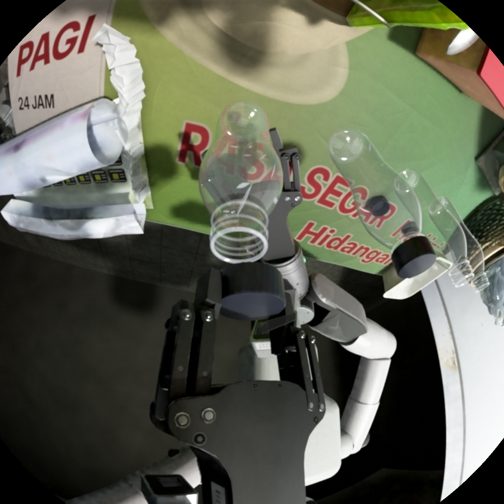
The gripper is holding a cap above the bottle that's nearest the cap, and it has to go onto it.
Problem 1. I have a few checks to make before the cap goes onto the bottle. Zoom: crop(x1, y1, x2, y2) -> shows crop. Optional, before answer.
crop(170, 190, 320, 340)
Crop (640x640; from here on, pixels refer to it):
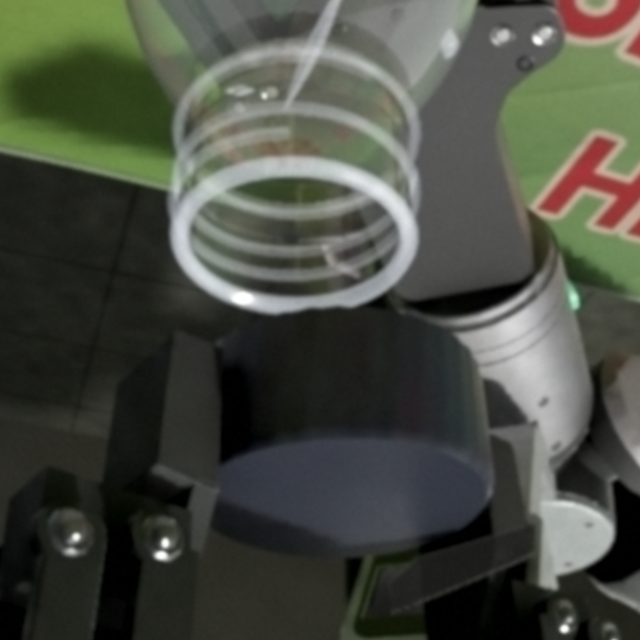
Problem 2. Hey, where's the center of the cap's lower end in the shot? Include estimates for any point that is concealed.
(337, 390)
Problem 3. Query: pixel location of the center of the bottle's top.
(292, 250)
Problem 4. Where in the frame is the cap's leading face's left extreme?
(194, 390)
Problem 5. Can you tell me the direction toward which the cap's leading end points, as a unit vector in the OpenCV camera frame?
[-0.03, -0.78, 0.63]
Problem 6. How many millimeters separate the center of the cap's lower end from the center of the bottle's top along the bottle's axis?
13.0 mm
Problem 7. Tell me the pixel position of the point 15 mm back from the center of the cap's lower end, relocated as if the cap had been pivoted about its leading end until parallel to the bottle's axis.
(338, 489)
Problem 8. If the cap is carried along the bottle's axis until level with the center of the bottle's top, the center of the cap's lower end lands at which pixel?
(337, 312)
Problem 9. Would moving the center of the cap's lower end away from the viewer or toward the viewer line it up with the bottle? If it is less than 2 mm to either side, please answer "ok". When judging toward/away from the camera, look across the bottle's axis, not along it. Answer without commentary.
toward
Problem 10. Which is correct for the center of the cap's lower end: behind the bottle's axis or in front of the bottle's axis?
behind
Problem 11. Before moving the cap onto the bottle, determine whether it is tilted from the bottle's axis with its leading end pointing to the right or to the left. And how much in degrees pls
left, 1°
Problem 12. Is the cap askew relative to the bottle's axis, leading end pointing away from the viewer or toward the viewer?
away
